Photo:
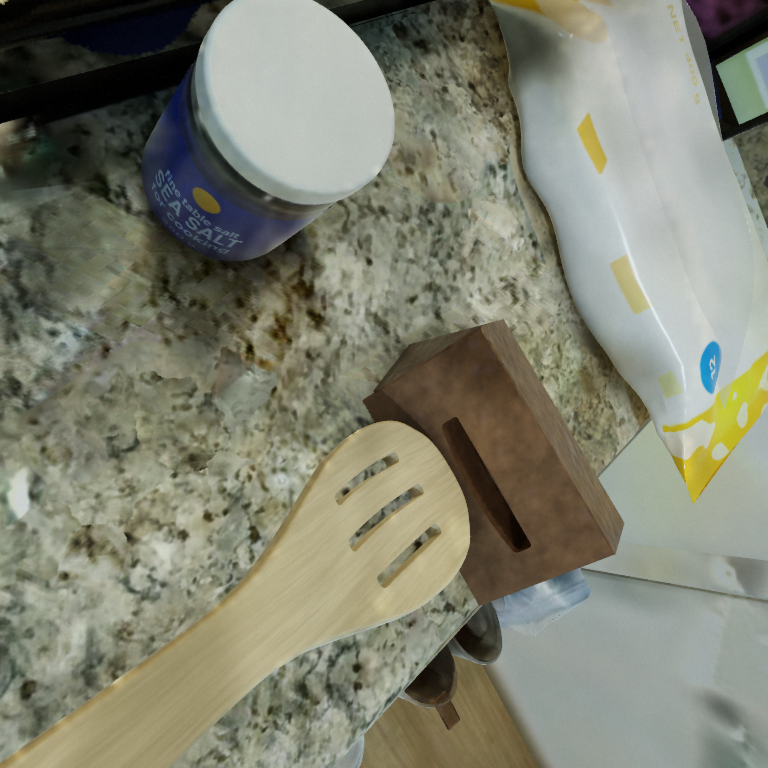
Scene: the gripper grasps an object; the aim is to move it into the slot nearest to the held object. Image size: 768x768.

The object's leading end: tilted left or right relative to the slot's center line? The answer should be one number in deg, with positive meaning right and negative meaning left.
2
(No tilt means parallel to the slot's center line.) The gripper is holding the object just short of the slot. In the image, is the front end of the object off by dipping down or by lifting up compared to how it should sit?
up
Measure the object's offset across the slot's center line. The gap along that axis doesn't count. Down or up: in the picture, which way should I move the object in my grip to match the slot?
down
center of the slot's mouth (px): (482, 486)
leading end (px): (445, 470)
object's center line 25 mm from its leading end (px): (418, 493)
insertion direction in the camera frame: [0.43, -0.17, 0.89]
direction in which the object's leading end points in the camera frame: [0.46, -0.21, 0.86]
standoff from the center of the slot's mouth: 1.1 mm
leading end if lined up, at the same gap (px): (481, 487)
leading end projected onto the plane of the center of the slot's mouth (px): (446, 469)
